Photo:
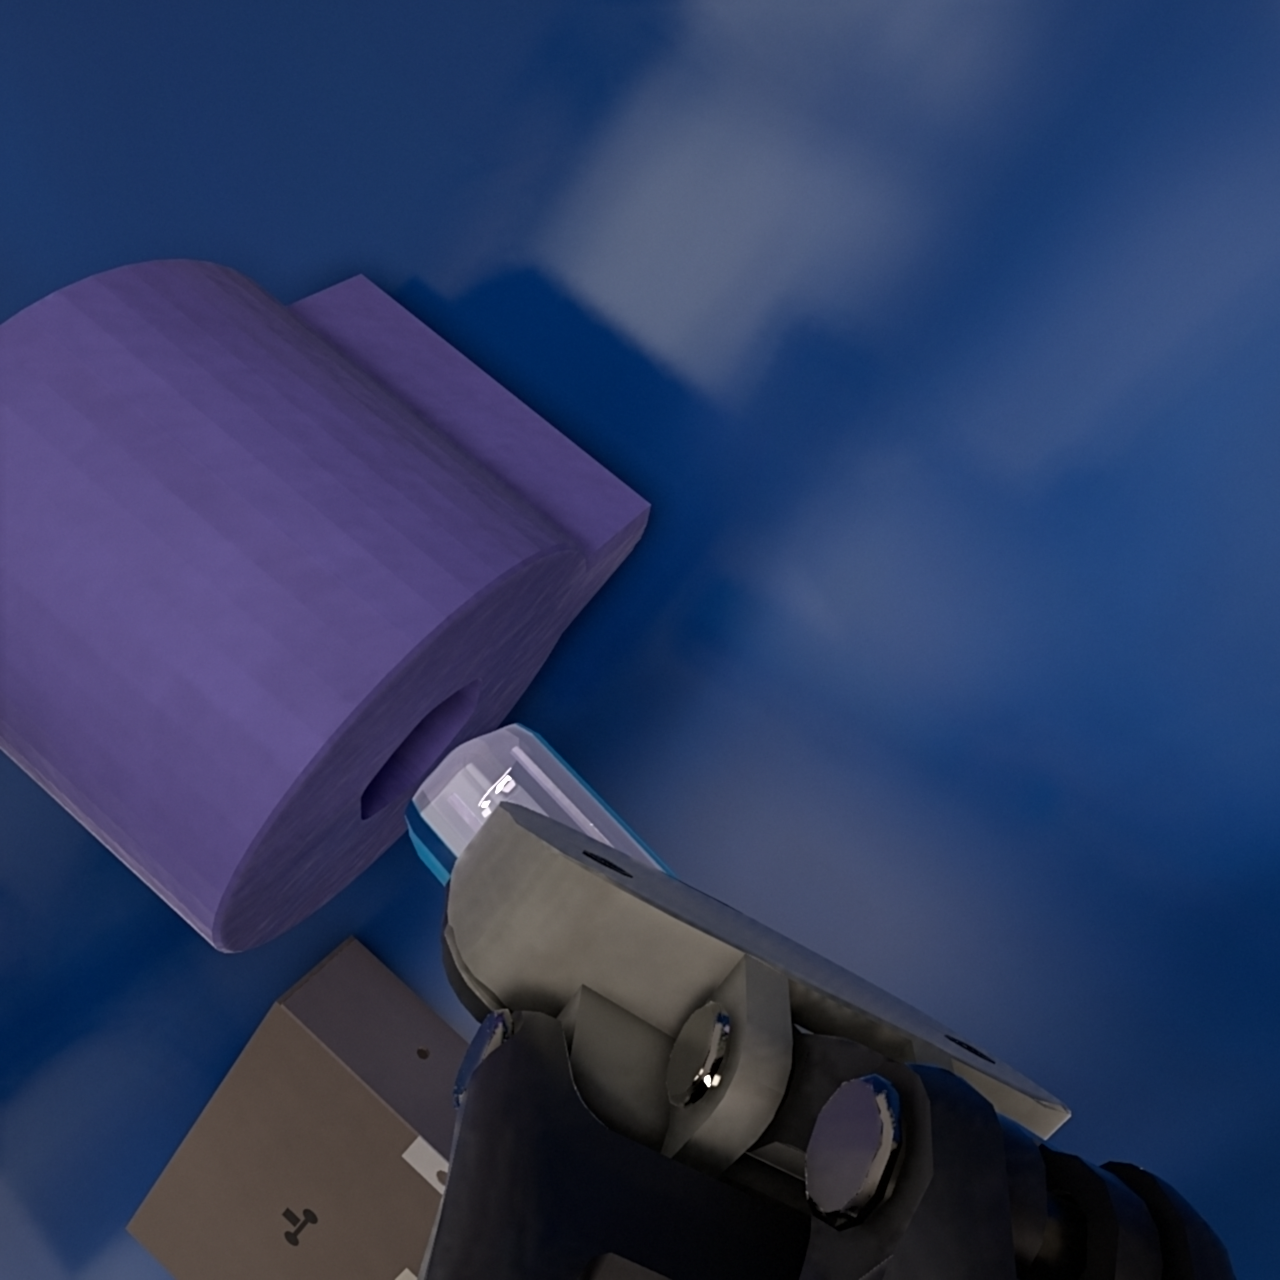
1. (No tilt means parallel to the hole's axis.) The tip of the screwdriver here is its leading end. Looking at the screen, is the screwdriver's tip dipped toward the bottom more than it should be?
No
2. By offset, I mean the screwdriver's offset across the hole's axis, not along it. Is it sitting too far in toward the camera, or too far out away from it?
Too far out away from it
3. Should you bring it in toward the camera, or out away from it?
In toward the camera
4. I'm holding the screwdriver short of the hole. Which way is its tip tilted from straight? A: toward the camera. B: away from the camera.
B
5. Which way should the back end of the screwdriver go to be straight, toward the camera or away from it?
Away from the camera, by 12°.
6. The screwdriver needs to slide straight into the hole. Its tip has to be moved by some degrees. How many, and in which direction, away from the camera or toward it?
12 degrees, toward the camera.
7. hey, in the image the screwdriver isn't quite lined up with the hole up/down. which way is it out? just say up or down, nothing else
up
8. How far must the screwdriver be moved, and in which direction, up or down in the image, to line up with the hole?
0.9 mm down
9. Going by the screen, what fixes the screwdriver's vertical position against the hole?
Bring it lower
